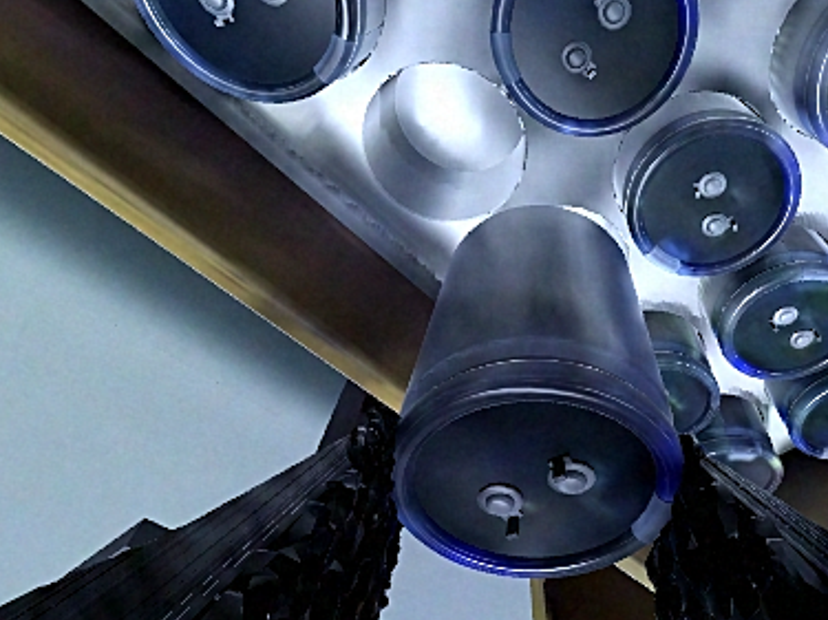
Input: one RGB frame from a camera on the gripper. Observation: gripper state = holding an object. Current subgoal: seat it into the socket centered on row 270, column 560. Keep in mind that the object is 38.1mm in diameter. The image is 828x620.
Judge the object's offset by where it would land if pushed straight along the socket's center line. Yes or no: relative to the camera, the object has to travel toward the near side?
No
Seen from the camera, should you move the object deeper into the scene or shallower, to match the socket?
Deeper
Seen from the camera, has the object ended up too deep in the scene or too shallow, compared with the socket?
Too shallow
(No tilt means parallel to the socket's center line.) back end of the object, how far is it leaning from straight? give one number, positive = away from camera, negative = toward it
-4°
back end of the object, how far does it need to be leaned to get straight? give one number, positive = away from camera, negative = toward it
+4°
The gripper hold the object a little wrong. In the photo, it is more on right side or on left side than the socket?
Left side
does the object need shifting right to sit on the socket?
yes
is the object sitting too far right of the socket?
no
